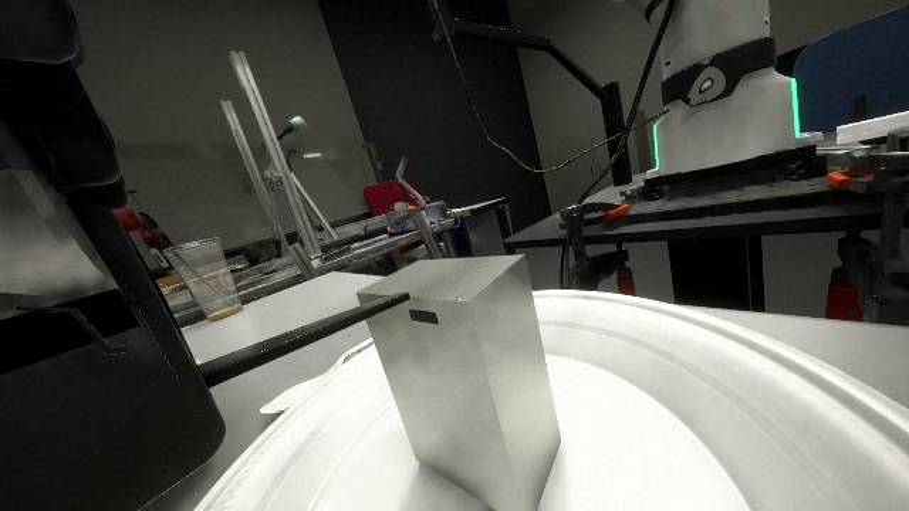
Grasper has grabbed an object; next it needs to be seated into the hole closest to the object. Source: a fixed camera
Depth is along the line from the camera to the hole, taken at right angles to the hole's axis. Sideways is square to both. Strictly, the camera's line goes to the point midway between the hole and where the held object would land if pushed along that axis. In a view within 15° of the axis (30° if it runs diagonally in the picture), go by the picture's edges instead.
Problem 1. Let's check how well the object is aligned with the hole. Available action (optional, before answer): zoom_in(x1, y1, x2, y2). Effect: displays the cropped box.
zoom_in(260, 210, 450, 400)
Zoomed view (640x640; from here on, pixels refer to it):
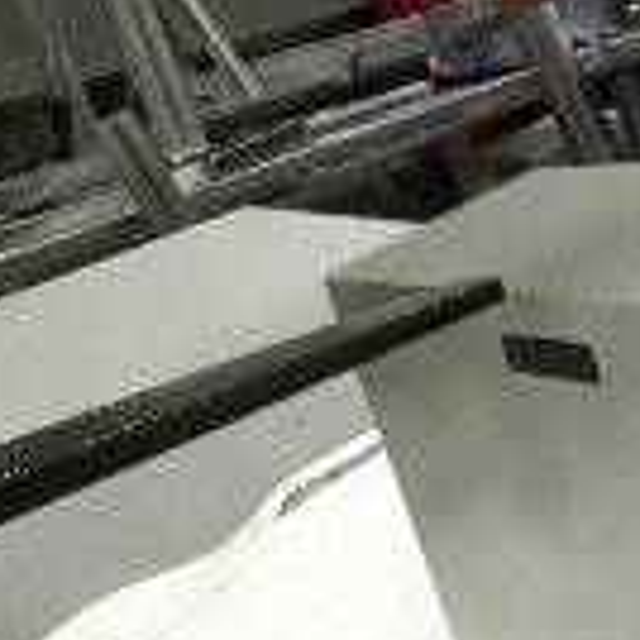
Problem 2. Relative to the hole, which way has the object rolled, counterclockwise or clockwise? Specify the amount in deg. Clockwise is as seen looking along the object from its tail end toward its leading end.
7 degrees counterclockwise
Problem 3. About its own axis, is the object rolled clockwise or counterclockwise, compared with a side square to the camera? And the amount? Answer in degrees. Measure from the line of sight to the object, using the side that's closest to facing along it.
9 degrees clockwise
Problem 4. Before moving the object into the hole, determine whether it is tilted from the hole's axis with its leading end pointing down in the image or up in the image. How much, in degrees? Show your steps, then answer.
Leading end at (486, 286)
30 mm back along its center line: (110, 436)
If it were straight, that would be at (133, 500)
The difference has a component of 64.9 px up in the image
At about 16.27 px/mm, that's 64.9 / 16.27 = 4.0 mm
Its tail end leans asin(4.0 / 30) = 8° that way, so its leading end points down in the image
=> 8 degrees down
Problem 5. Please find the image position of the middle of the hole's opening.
(548, 357)
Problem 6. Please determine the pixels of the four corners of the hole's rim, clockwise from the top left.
(498, 332), (590, 343), (602, 385), (510, 371)
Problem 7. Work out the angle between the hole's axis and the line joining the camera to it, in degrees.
55
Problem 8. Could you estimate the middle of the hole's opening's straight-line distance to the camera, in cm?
8.3 cm
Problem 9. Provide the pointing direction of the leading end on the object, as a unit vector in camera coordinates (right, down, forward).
[0.62, -0.19, 0.76]
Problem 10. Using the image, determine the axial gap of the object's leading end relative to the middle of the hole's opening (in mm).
2.4
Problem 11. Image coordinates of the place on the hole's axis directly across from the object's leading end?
(530, 371)
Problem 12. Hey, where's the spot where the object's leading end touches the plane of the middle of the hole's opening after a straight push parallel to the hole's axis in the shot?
(505, 274)
